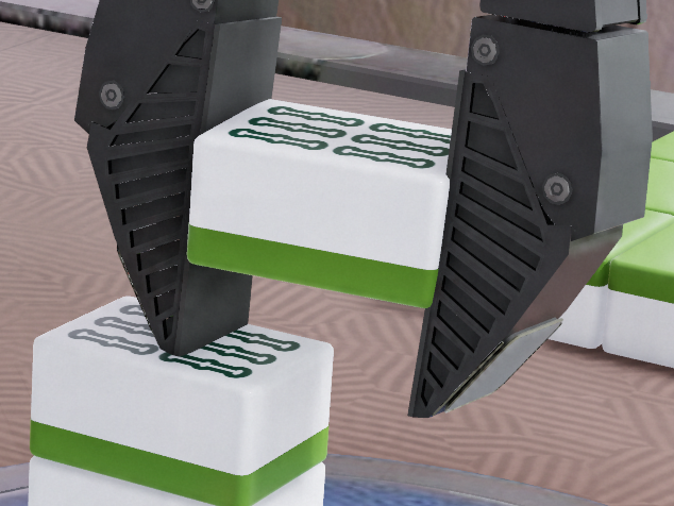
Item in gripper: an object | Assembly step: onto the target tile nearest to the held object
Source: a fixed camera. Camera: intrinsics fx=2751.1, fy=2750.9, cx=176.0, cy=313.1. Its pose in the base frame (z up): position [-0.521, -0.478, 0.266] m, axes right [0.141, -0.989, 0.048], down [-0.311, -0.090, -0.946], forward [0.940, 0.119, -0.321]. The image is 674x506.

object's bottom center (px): (339, 262)
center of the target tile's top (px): (184, 339)
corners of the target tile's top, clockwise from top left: (28, 337), (125, 292), (339, 342), (249, 392)
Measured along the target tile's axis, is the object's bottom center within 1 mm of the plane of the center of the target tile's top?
no
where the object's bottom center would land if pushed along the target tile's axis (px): (332, 364)
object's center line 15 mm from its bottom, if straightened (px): (344, 187)
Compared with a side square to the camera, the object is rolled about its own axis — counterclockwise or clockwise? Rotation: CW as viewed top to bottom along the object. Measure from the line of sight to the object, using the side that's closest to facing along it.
clockwise
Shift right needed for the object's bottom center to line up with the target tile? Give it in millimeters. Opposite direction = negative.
-29.0
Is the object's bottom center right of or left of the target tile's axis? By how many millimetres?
29.0 mm right
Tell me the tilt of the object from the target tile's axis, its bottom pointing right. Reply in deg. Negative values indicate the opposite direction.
-0.4
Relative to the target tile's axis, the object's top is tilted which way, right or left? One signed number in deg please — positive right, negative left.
0.4
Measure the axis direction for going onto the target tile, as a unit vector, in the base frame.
[0.00, 0.00, -1.00]
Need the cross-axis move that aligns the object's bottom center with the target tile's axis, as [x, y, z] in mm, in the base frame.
[6.2, 29.7, 0.0]
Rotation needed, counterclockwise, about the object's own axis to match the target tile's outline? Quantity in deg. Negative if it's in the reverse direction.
-6.8
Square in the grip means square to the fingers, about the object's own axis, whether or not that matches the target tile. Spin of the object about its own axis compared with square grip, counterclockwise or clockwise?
counterclockwise
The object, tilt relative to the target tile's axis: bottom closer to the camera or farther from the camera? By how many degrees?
0.6 degrees farther
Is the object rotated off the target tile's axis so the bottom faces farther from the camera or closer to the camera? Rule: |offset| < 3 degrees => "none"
none
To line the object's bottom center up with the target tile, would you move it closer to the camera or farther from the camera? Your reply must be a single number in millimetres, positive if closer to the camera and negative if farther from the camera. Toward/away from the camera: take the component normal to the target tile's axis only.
-8.9
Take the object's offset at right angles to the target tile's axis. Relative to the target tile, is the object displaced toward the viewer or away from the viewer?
Toward the viewer
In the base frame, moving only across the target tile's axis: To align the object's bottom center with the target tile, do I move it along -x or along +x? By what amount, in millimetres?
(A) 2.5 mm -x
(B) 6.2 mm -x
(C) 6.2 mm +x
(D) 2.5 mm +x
C
